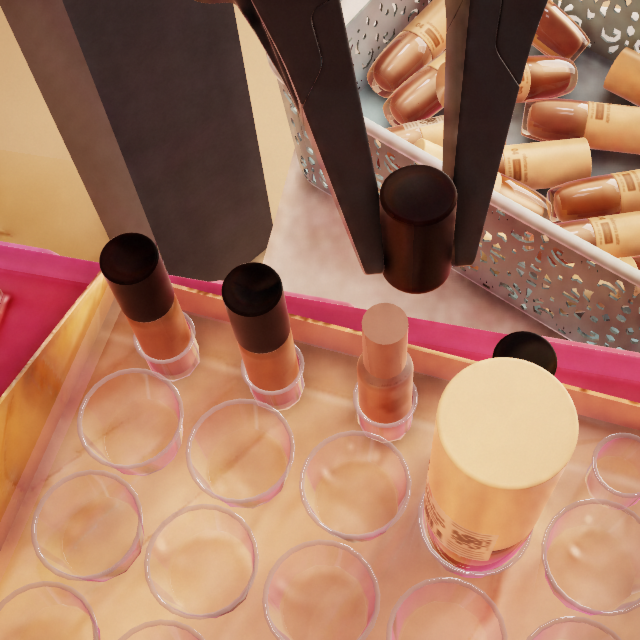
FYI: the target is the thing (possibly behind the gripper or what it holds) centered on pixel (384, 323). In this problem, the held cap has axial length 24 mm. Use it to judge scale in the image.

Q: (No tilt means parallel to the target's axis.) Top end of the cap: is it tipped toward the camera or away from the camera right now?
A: away
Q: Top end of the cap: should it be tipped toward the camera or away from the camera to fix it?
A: toward
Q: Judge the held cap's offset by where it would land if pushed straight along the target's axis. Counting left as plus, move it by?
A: 6 mm
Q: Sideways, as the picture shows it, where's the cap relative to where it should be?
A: Too far right
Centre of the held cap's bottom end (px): (415, 265)
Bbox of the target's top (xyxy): [361, 302, 408, 344]
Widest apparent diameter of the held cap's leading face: 71 px
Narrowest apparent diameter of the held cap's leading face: 58 px
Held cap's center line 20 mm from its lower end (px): (418, 206)
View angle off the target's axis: 26°
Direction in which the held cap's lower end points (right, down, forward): [0.05, 0.52, 0.85]
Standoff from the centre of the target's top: 29 mm
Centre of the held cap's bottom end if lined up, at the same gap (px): (385, 263)
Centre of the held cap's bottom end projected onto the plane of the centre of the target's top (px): (411, 326)
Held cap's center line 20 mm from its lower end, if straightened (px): (419, 214)
